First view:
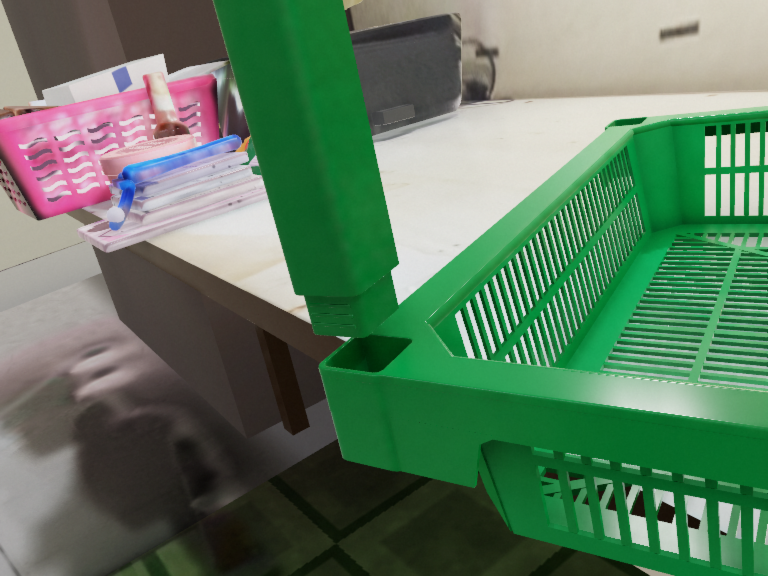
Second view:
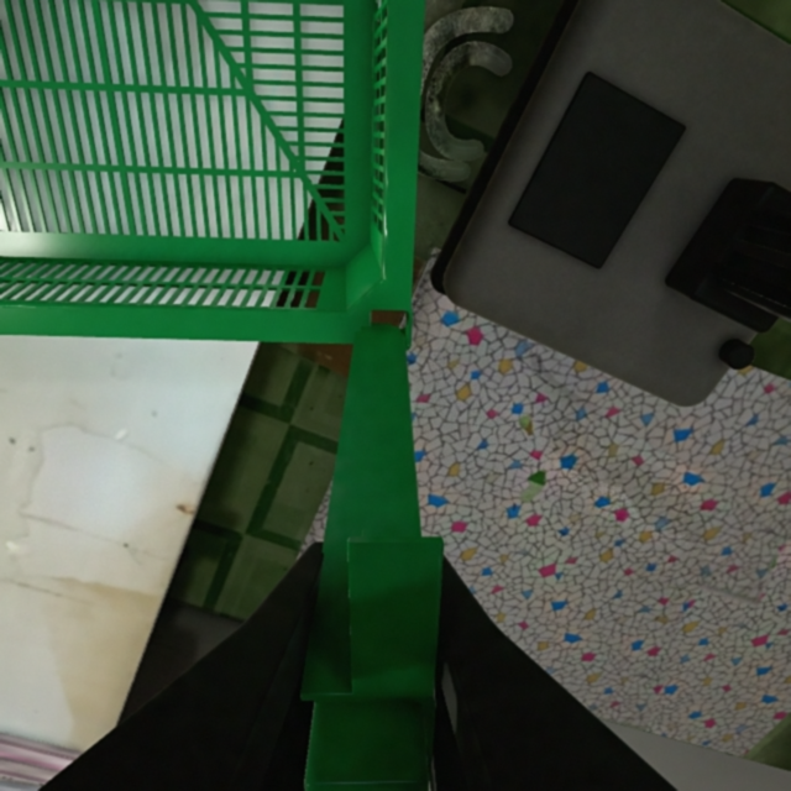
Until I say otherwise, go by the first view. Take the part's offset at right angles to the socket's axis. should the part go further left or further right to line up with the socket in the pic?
further right
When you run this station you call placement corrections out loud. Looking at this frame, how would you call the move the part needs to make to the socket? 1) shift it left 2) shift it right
2
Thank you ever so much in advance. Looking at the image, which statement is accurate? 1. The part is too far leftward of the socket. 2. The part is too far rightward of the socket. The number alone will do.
1
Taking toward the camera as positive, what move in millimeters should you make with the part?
5.4 mm
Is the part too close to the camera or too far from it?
Too far
